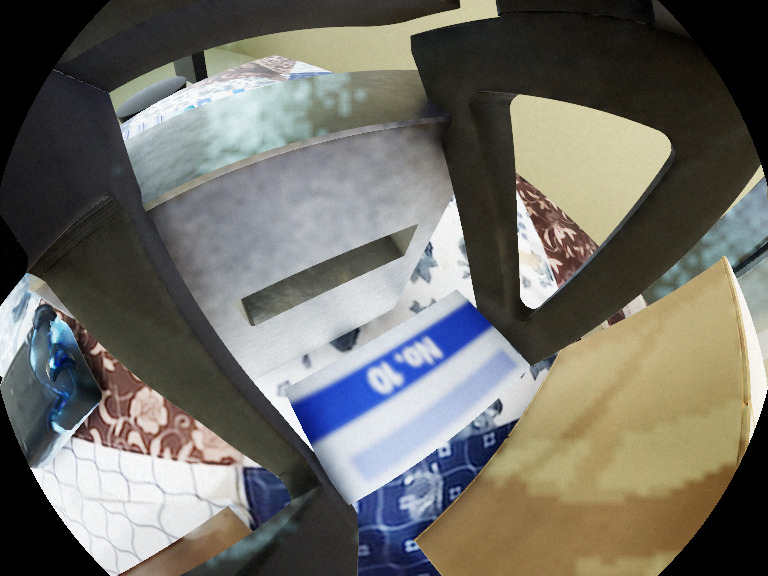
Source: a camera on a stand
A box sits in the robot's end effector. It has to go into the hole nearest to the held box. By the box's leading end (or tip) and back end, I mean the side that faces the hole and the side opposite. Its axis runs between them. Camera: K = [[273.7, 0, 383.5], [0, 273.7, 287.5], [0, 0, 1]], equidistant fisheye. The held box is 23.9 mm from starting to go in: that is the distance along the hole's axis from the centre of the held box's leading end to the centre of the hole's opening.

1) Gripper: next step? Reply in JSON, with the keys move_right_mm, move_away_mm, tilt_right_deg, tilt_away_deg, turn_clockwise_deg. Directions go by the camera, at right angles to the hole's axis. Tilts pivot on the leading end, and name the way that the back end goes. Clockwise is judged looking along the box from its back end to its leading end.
{"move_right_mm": -0.4, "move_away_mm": 2.7, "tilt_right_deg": -3, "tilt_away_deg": 10, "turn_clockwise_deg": 1}
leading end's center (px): [377, 345]
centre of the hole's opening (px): [333, 274]
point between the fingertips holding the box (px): [431, 419]
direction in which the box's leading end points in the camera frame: [-0.56, -0.70, 0.45]
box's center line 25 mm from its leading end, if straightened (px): [432, 430]
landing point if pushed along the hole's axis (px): [332, 270]
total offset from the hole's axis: 2.7 mm
